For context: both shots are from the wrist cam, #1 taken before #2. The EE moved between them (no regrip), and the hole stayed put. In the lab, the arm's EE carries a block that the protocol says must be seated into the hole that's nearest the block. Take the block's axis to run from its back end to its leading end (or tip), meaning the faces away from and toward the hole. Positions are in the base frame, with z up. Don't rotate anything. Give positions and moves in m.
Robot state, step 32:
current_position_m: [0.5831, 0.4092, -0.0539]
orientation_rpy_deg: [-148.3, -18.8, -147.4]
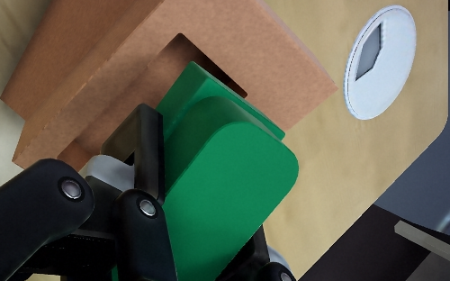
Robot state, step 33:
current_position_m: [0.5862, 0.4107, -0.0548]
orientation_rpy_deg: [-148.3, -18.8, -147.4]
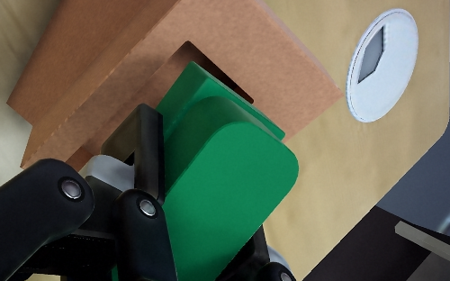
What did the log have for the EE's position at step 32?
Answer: [0.5831, 0.4092, -0.0539]
